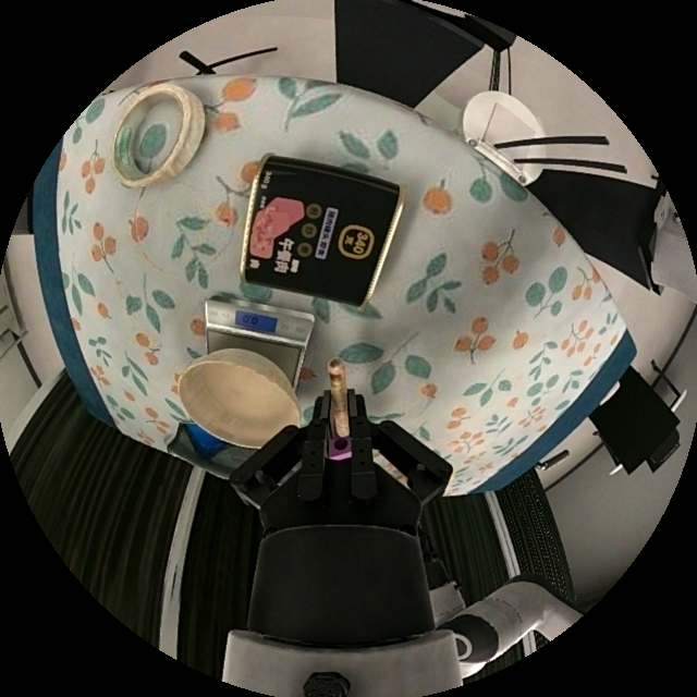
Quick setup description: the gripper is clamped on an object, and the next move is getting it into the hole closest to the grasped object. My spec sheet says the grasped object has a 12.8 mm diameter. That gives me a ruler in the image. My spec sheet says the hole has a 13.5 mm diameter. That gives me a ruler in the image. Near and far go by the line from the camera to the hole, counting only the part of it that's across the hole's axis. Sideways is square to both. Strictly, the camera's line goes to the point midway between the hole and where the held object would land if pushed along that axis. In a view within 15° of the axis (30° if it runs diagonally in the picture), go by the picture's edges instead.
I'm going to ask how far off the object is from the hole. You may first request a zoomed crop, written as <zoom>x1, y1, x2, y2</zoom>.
<zoom>310, 360, 420, 470</zoom>
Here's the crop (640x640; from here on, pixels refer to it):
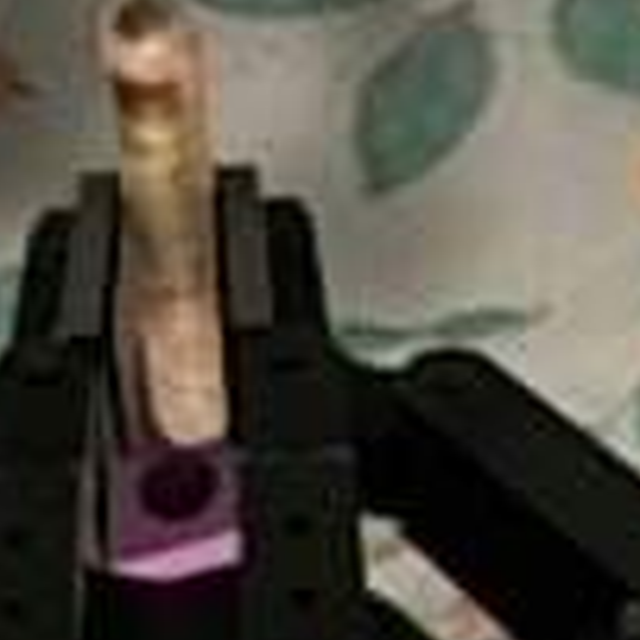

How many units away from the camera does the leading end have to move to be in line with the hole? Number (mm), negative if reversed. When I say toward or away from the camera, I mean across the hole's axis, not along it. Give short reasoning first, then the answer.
Leading end at [195, 421], hole at [178, 488]
Gap along the axis ≈ 9.0 mm
Pushed straight in, it lands at [207, 450]
Its miss has a component of 22.6 px away from the camera
Scale that way ≈ 4.86 px/mm
Offset = 22.6 / 4.86 = 4.7 mm
Final answer: -4.7

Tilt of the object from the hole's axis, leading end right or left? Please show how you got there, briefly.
Leading end at [195, 421]
50 mm back along its center line: [171, 208]
If it were straight, that would be at [110, 223]
The difference has a component of 61.3 px right
At about 7.21 px/mm, that's 61.3 / 7.21 = 8.5 mm
Its tail end leans asin(8.5 / 50) = 10° that way, so its leading end points left
Final answer: Left

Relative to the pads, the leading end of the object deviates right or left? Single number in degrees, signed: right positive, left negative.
0
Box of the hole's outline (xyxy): [138, 454, 217, 522]
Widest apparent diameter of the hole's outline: 81 px
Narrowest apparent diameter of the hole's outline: 66 px
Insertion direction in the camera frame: [0.22, 0.79, 0.58]
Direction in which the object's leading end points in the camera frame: [0.05, 0.83, 0.56]
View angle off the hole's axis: 34°
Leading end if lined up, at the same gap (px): [164, 460]
